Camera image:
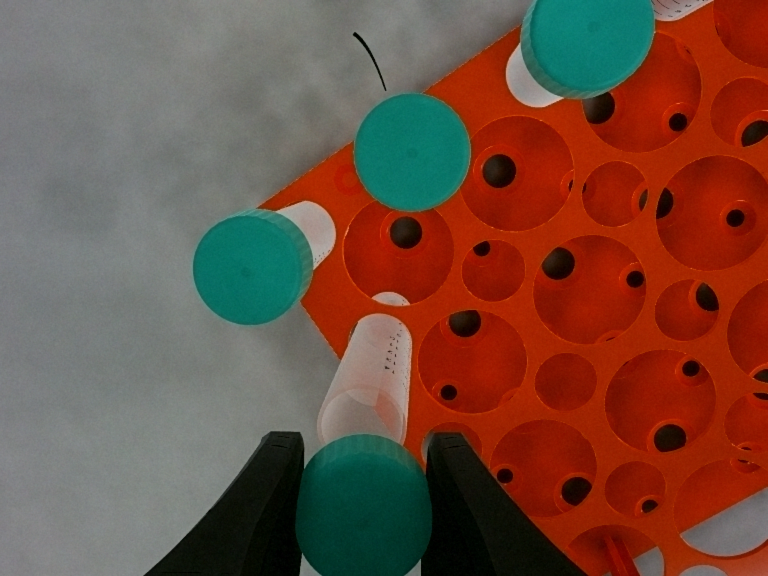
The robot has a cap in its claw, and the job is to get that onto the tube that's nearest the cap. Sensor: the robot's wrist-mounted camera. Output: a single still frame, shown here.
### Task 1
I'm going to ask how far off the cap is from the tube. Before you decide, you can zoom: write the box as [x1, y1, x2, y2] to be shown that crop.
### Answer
[190, 246, 520, 576]
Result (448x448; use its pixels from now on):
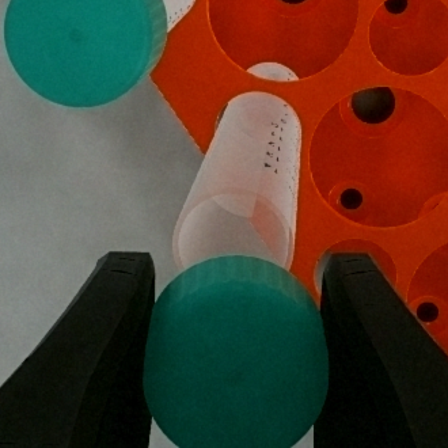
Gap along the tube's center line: 20.1 mm
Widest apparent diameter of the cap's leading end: 181 px
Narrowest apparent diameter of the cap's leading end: 176 px
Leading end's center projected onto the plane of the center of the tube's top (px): (250, 274)

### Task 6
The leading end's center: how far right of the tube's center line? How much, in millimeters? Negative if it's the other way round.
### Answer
+3.2

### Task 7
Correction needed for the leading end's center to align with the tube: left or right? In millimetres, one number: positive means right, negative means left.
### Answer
-3.2
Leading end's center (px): (235, 343)
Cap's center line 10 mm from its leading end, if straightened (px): (225, 387)

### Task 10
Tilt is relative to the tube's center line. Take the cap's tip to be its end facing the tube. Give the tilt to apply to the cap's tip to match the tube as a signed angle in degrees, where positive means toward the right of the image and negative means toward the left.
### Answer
+5°

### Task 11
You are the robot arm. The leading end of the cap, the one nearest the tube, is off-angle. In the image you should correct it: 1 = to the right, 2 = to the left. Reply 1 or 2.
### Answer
1

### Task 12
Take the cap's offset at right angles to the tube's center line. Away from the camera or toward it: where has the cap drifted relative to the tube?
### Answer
Away from it

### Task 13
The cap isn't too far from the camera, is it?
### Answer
Yes, it is.
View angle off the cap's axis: 19 degrees
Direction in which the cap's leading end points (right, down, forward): [-0.04, -0.04, 1.00]
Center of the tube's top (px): (232, 246)

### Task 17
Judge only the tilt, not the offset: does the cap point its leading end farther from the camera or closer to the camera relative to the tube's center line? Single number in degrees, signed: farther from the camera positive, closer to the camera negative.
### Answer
+9

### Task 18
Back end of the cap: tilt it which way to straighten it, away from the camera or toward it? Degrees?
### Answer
Away from the camera, 9°
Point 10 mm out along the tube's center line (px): (224, 276)
